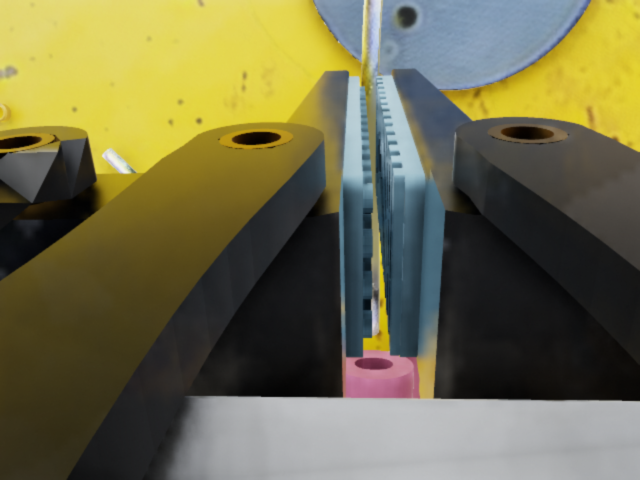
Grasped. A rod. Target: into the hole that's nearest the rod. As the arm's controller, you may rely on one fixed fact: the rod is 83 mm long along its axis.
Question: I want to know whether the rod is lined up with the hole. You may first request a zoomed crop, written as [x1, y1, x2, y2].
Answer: [210, 150, 450, 390]
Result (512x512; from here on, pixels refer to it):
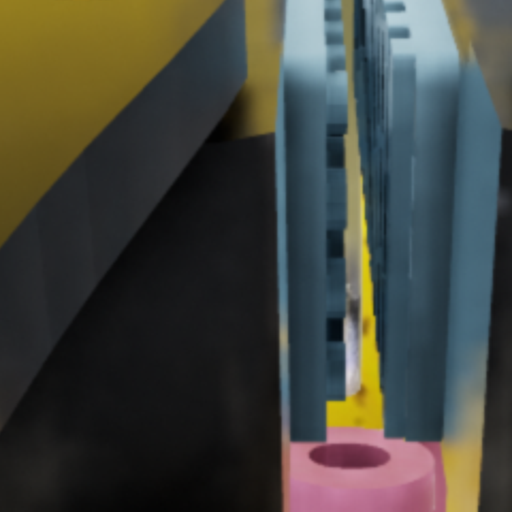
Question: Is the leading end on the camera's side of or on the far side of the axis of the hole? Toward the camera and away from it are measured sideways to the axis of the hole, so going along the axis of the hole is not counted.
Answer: camera's side
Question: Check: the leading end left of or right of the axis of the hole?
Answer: left
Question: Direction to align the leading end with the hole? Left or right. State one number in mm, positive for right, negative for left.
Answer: 0.7
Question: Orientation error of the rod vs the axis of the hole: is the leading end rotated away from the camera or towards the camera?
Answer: away
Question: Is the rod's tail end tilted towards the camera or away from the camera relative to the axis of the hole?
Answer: towards
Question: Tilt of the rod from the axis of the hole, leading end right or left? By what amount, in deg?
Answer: 0°
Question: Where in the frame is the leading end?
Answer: [344, 389]
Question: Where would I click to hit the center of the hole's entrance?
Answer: [349, 455]
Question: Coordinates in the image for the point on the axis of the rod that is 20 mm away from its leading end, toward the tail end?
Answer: [348, 223]
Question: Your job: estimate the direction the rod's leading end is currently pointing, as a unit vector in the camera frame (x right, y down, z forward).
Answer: [0.02, 0.91, 0.42]
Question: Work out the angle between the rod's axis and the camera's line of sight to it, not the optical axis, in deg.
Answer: 56
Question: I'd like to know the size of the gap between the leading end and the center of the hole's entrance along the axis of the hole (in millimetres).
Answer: 9.0
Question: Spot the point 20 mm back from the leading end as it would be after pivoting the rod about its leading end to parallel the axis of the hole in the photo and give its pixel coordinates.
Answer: [349, 207]
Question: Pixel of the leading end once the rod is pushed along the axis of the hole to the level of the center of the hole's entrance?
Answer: [342, 468]
